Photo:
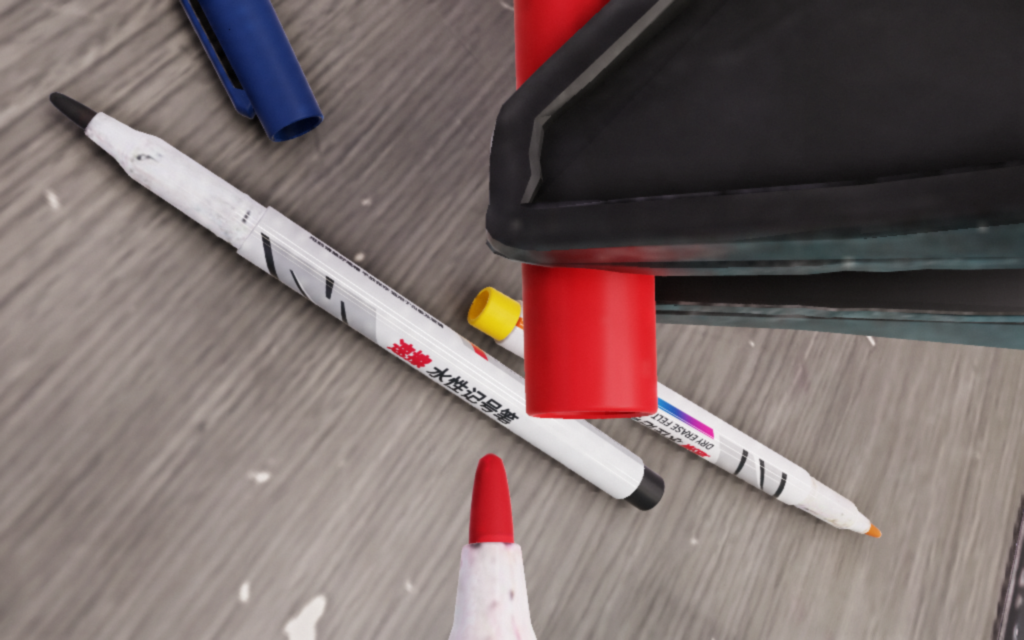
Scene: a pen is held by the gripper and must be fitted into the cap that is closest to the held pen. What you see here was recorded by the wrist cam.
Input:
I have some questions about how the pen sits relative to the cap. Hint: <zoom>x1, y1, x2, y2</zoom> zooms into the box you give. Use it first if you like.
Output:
<zoom>240, 100, 780, 640</zoom>
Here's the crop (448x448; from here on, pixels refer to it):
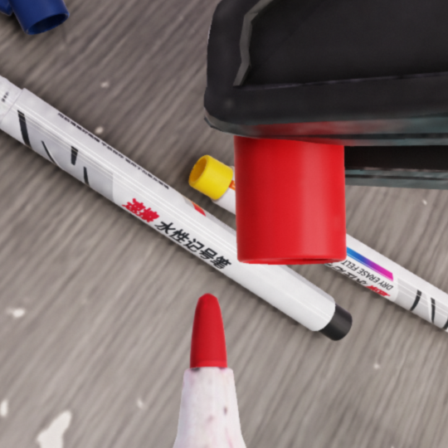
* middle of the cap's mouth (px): [291, 261]
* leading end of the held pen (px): [207, 293]
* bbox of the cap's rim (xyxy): [245, 258, 337, 264]
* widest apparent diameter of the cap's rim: 92 px
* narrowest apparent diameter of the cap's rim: 6 px
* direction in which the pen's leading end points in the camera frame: [-0.02, -0.92, 0.40]
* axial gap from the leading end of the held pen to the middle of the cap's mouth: 3.1 mm
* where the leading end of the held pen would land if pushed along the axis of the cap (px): [207, 261]

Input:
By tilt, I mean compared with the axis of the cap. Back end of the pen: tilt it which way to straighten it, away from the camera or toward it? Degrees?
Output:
Away from the camera, 12°

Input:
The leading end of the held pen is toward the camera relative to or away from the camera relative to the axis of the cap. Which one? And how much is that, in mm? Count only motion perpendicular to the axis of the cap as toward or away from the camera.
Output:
toward, 1.1 mm
